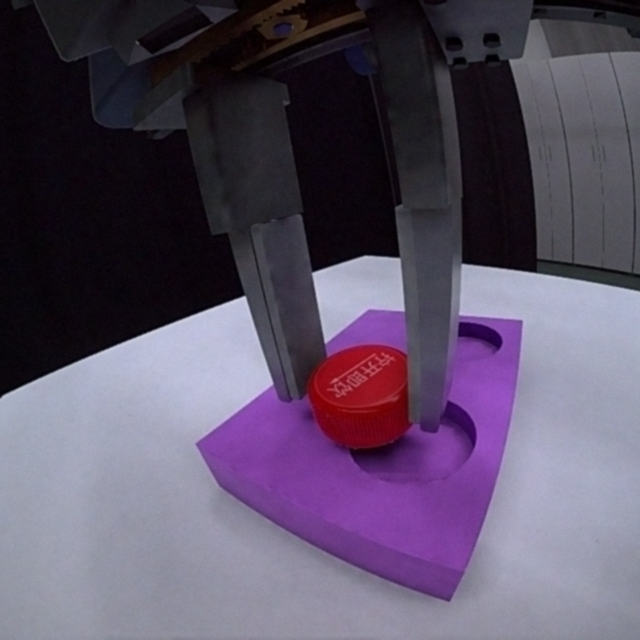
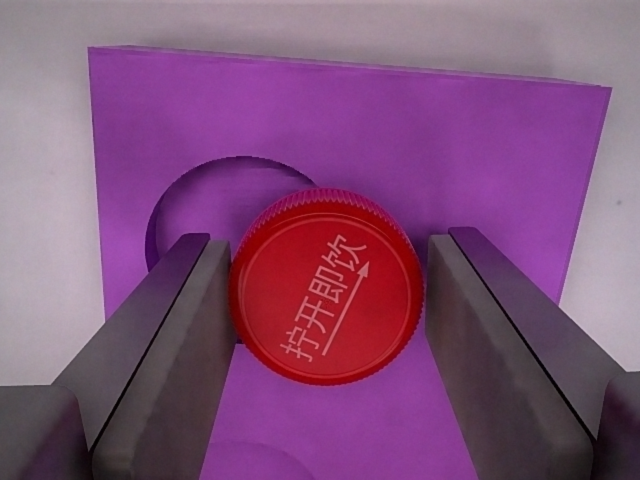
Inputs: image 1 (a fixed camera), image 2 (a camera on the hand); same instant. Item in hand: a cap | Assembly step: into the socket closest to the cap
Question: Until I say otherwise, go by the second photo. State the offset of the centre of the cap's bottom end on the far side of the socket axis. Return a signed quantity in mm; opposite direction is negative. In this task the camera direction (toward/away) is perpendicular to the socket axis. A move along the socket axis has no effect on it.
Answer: 0.3
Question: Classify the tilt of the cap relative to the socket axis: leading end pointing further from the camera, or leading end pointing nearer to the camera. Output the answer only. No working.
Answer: further
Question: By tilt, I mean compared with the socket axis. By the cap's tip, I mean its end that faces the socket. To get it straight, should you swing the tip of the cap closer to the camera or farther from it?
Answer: closer
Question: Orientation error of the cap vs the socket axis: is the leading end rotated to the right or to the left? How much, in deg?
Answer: right, 2 degrees
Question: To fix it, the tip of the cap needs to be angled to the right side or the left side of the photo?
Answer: It needs to be angled to the left side.
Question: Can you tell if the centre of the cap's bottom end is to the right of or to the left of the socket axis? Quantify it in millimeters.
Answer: right, 13.5 mm
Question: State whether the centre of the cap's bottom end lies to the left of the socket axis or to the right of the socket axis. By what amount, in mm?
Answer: right, 13.5 mm
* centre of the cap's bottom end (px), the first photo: (367, 407)
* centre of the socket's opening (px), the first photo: (412, 433)
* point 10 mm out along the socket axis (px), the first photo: (411, 404)
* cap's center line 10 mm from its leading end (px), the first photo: (362, 380)
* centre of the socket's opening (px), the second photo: (247, 256)
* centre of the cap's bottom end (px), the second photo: (324, 275)
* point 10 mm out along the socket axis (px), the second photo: (241, 279)
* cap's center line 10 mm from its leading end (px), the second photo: (325, 294)
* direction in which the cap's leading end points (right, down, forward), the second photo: [-0.01, -0.24, 0.97]
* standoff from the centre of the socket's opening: 5.1 mm
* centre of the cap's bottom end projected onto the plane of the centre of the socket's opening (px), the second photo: (323, 263)
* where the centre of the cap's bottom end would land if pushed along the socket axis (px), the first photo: (369, 421)
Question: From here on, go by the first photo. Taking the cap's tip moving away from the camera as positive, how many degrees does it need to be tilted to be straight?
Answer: -6°
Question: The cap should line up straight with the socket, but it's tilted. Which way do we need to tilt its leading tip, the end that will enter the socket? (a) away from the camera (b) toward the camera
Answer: b
